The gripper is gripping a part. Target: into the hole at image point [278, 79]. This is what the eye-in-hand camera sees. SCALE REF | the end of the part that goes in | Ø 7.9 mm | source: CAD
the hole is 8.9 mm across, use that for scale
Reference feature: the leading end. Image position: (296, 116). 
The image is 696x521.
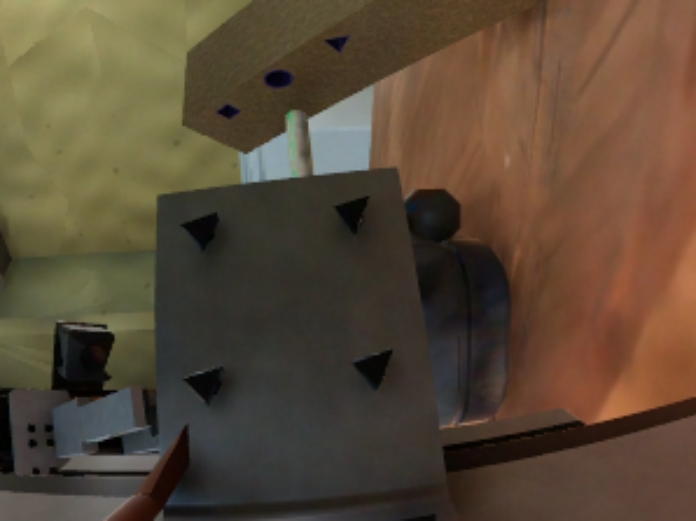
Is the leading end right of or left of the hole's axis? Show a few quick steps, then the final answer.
Leading end at (296, 116), hole at (278, 79)
Gap along the axis ≈ 9.9 mm
Pushed straight in, it lands at (294, 94)
Its miss has a component of 14.9 px right
Scale that way ≈ 2.82 px/mm
Offset = 14.9 / 2.82 = 5.3 mm
=> right
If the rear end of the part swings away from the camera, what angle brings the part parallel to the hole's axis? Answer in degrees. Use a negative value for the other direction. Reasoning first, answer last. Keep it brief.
If it were straight, the part would be seen about 55° from end-on
It's seen about 53° from end-on
Its rear end leans 55 - 53 = 2° toward the camera, so its leading end points away from the camera
=> 2
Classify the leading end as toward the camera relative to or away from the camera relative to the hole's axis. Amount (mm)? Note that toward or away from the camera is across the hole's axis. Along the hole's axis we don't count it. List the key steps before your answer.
Leading end at (296, 116), hole at (278, 79)
Gap along the axis ≈ 9.9 mm
Pushed straight in, it lands at (294, 94)
Its miss has a component of 16.5 px away from the camera
Scale that way ≈ 1.72 px/mm
Offset = 16.5 / 1.72 = 9.6 mm
=> away, 9.6 mm
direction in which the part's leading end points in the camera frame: [-0.10, -0.92, 0.37]
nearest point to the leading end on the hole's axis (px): (279, 101)
